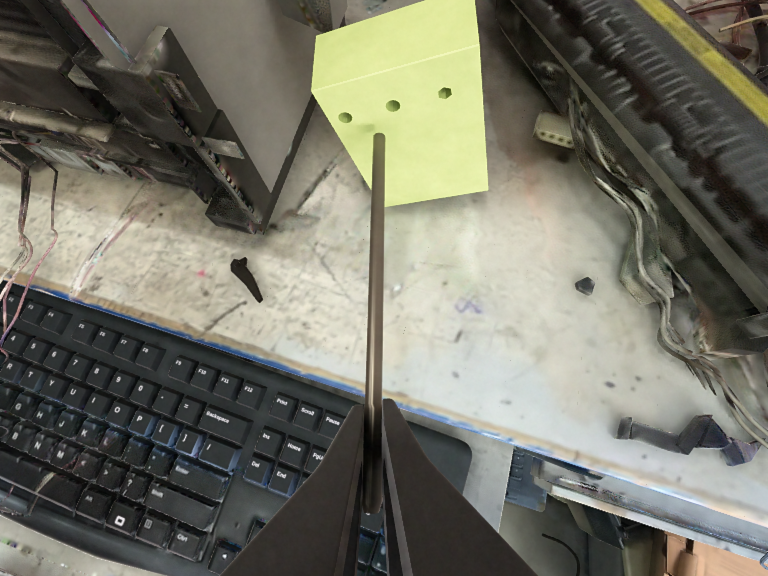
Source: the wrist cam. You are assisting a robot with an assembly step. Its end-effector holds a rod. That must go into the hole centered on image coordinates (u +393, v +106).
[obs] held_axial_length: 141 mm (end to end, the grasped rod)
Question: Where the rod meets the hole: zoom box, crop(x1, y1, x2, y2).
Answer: crop(300, 90, 450, 240)
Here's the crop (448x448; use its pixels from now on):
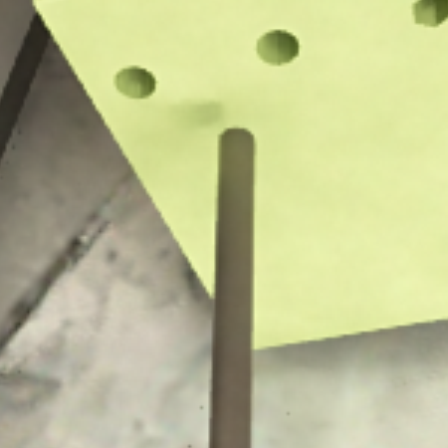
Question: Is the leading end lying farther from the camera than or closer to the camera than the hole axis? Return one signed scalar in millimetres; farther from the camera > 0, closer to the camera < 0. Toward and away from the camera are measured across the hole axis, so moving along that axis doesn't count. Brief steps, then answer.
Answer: Leading end at [236, 141], hole at [277, 47]
Gap along the axis ≈ 7.7 mm
Pushed straight in, it lands at [237, 99]
Its miss has a component of 51.5 px farther from the camera
Scale that way ≈ 5.37 px/mm
Offset = 51.5 / 5.37 = 9.6 mm
Answer: 9.6
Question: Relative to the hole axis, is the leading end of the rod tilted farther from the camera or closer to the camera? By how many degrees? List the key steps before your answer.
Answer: If it were straight, the rod would be seen about 49° from end-on
It's seen about 45° from end-on
Its rear end leans 49 - 45 = 4° closer to the camera, so its leading end points farther from the camera
Answer: 4° farther
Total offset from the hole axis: 11.2 mm
